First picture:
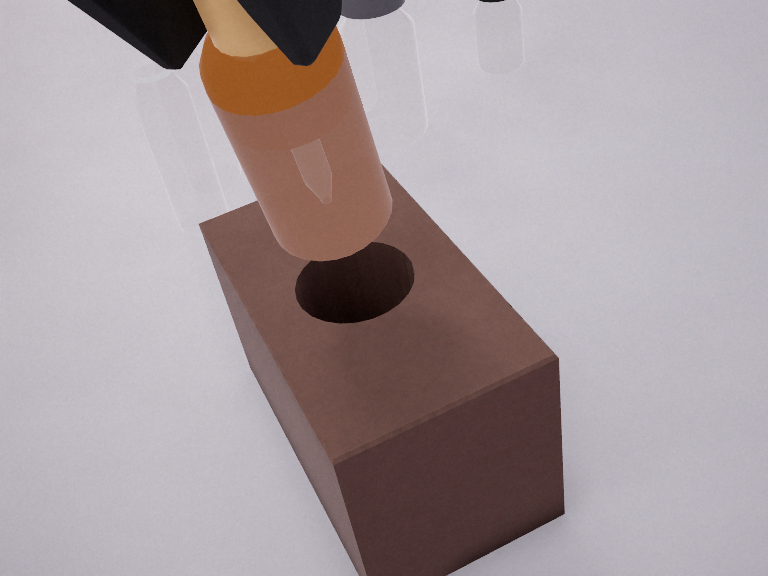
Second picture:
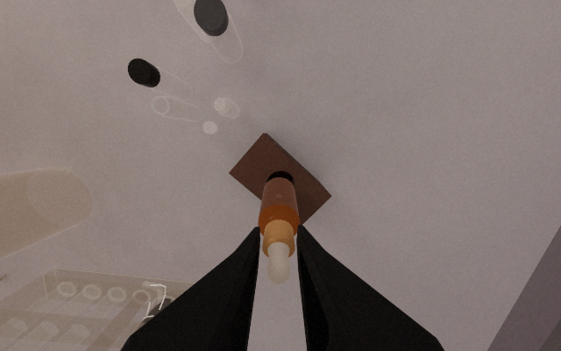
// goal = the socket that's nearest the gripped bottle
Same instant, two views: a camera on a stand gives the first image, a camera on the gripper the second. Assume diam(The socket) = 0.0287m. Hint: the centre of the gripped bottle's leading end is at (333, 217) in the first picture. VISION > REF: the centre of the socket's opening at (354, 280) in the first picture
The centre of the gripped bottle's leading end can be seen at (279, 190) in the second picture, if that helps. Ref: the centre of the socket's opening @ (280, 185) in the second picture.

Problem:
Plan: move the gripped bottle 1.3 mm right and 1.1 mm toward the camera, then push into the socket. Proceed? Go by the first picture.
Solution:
No. Tilt the gripped bottle's rear end 6 degrees right and 8 degrees away from the camera, pivoting on its leading end. Then make that move, and slide it straight in.
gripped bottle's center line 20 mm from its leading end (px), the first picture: (308, 153)
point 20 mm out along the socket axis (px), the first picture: (339, 214)
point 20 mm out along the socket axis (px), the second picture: (281, 191)
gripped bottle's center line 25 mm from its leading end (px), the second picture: (279, 206)
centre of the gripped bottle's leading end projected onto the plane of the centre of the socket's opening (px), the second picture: (279, 184)
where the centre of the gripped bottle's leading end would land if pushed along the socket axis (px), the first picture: (348, 278)
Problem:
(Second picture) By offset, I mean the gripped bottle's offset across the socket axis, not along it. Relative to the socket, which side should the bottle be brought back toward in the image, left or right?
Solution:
Right
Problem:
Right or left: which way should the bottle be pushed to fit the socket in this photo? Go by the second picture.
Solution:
It should be pushed to the right.
